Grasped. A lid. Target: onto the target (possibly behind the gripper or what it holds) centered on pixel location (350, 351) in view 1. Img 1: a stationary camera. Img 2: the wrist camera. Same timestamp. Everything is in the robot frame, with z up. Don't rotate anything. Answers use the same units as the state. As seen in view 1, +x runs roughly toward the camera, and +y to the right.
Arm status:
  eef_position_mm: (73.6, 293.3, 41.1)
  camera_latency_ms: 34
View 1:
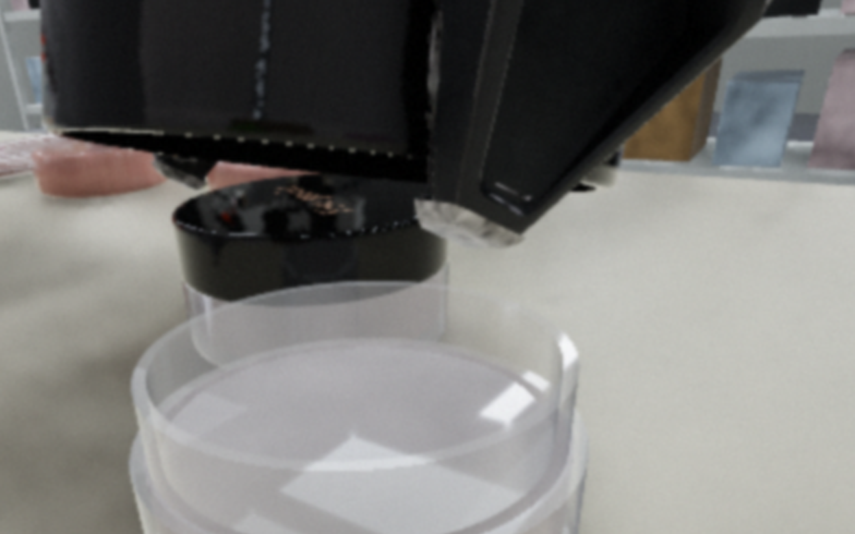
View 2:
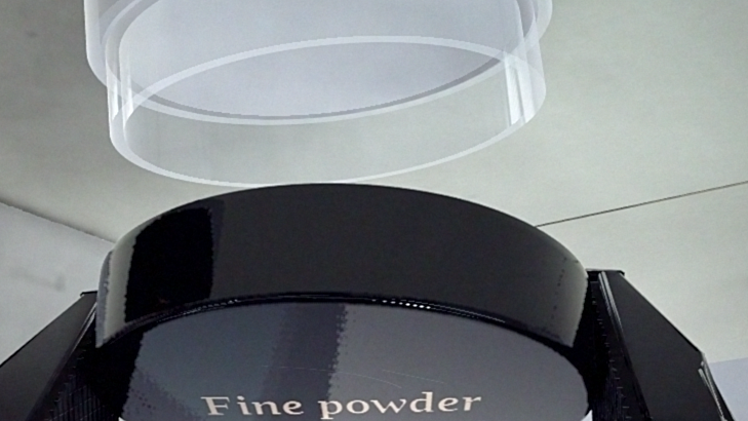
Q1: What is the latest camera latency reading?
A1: 34 ms
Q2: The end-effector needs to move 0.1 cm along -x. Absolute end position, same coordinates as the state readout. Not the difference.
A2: (72.6, 293.3, 41.1)
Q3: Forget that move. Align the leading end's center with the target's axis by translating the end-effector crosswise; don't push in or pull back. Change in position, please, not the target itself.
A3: (-0.3, 1.0, 0.0)
